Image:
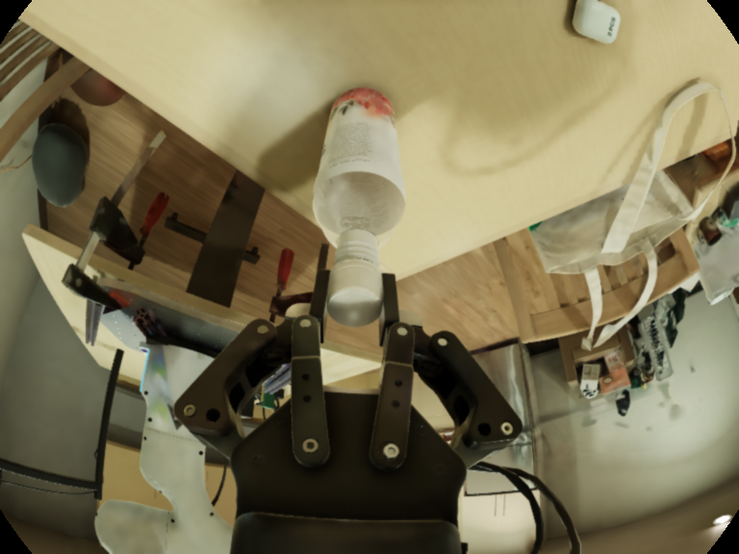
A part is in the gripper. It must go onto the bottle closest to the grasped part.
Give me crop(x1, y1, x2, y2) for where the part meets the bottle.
crop(300, 220, 410, 330)
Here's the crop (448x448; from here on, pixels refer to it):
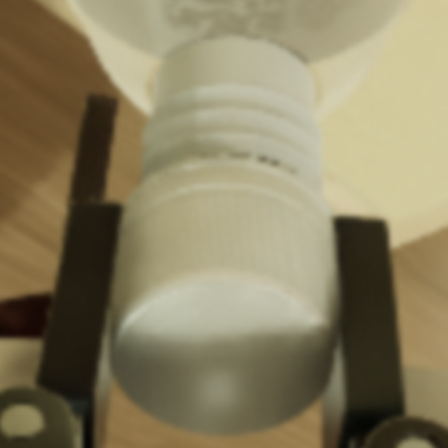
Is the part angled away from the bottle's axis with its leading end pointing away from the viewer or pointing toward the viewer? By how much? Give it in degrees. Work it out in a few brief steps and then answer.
If it were straight, the part would be seen about 58° from end-on
It's seen about 39° from end-on
Its tail end leans 58 - 39 = 19° toward the viewer, so its leading end points away from the viewer
So: away, 19°
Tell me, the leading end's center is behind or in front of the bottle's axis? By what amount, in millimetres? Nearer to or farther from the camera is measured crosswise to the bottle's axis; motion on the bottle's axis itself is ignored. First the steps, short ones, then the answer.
Leading end at [227, 247], bottle at [230, 205]
Gap along the axis ≈ 6.8 mm
Pushed straight on, it lands at [228, 207]
Its miss has a component of 2.3 px away from the viewer
Scale that way ≈ 3.89 px/mm
Offset = 2.3 / 3.89 = 0.6 mm
So: behind, 0.6 mm
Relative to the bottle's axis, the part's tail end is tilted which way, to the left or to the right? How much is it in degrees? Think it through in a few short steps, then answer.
Leading end at [227, 247]
20 mm back along its center line: [222, 345]
If it were straight, that would be at [223, 373]
The difference has a component of 1.7 px to the left
At about 7.62 px/mm, that's 1.7 / 7.62 = 0.2 mm
Its tail end leans asin(0.2 / 20) = 1° that way, so its leading end points to the right
So: left, 1°
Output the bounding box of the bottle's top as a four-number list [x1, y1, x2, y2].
[143, 153, 316, 251]
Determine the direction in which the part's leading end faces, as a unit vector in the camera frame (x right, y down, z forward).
[0.00, -0.62, 0.78]
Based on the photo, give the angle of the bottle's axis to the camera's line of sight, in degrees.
56°
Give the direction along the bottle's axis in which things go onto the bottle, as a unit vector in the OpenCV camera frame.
[0.00, -0.84, 0.55]
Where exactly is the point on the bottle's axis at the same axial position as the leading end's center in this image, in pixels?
[229, 244]
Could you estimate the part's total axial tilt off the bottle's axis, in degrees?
18°
